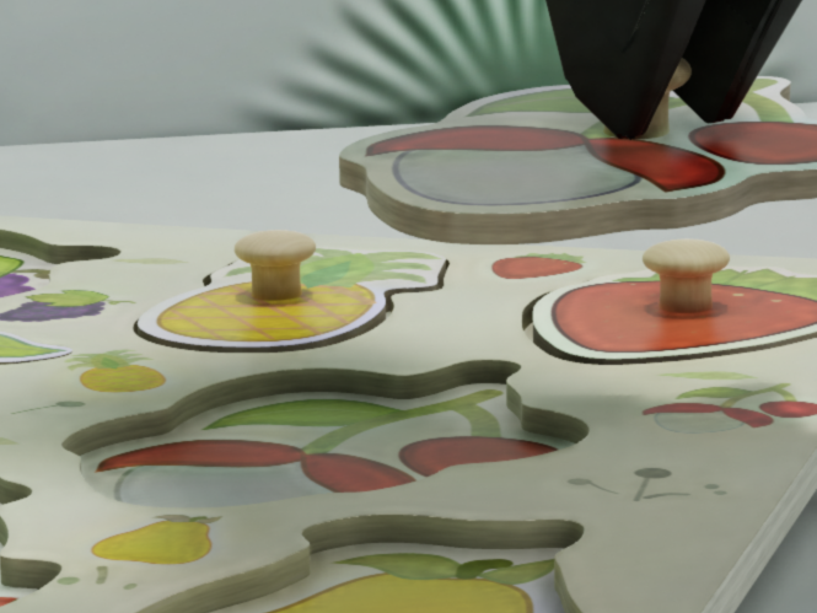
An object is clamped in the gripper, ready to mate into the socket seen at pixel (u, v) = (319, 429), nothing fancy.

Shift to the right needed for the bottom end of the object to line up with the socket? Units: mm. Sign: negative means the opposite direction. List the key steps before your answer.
Lower end at [607, 165], socket at [319, 429]
Gap along the axis ≈ 36.4 mm
Pushed straight in, it lands at [603, 444]
Its miss has a component of 284.3 px to the right
Scale that way ≈ 7.68 px/mm
Offset = 284.3 / 7.68 = 37.0 mm
=> -37.0
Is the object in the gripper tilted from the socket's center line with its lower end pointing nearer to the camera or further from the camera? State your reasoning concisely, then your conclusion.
If it were straight, the object would be seen about 80° from end-on
It's seen about 75° from end-on
Its top leans 80 - 75 = 5° nearer to the camera, so its lower end points further from the camera
=> Further
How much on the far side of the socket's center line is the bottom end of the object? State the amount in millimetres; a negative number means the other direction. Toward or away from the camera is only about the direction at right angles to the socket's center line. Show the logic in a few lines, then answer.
Lower end at [607, 165], socket at [319, 429]
Gap along the axis ≈ 36.4 mm
Pushed straight in, it lands at [603, 444]
Its miss has a component of 15.7 px nearer to the camera
Scale that way ≈ 2.11 px/mm
Offset = 15.7 / 2.11 = 7.4 mm
=> -7.4
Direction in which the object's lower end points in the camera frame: [0.04, 0.94, 0.34]
